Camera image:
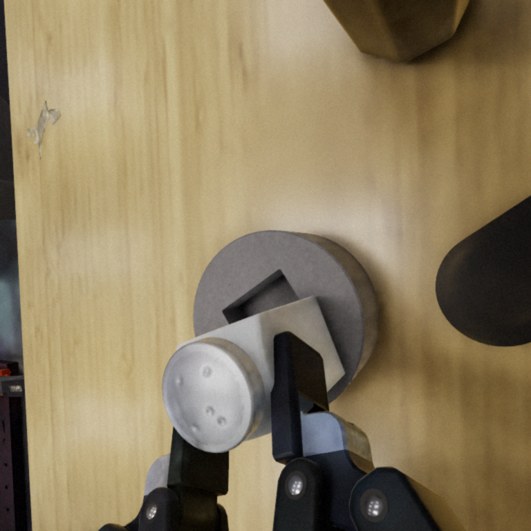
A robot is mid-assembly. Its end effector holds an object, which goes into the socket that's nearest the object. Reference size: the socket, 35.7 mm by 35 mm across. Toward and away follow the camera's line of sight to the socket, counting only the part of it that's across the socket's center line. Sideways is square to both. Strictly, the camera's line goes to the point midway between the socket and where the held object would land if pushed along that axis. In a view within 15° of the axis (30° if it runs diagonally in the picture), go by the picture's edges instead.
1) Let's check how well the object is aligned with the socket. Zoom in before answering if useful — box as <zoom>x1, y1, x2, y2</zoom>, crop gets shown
<zoom>110, 180, 430, 500</zoom>
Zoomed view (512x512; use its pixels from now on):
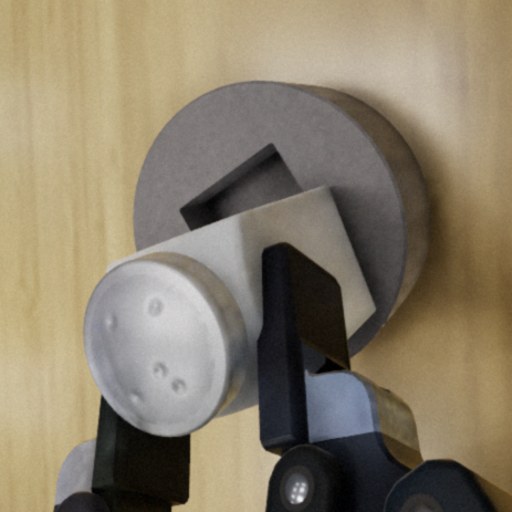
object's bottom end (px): (295, 265)
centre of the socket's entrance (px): (255, 231)
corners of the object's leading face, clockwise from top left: (221, 225), (328, 184), (377, 310), (263, 341)
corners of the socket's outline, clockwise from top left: (178, 209), (271, 141), (342, 255), (240, 317)
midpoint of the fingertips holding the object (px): (223, 288)
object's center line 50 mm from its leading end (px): (196, 322)
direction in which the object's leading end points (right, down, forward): [0.45, -0.05, 0.89]
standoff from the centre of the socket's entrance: 0.4 mm
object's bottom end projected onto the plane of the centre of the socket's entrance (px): (295, 265)

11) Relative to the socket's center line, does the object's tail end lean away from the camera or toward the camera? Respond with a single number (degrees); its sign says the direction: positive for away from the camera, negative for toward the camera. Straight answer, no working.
1.4

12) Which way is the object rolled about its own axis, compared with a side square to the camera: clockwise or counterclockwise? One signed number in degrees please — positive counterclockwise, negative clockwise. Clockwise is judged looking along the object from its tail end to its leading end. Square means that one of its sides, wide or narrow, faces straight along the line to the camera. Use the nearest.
-10.4

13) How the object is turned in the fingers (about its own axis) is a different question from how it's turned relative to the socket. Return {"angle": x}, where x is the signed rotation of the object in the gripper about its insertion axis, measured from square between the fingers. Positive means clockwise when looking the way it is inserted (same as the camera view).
{"angle": 1.7}

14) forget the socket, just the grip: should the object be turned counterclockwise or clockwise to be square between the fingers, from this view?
counterclockwise

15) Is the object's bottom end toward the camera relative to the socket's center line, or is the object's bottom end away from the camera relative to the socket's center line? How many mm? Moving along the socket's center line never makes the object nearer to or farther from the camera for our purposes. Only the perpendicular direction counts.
toward, 6.4 mm

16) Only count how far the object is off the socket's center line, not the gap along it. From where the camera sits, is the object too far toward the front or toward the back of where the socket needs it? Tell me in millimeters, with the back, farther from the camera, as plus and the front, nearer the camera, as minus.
-6.4 mm

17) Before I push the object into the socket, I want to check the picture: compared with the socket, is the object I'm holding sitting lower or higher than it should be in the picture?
lower

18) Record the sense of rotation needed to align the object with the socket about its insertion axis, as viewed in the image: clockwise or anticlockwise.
anticlockwise

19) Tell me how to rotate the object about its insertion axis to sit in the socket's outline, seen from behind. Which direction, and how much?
Counterclockwise, 11.8 degrees
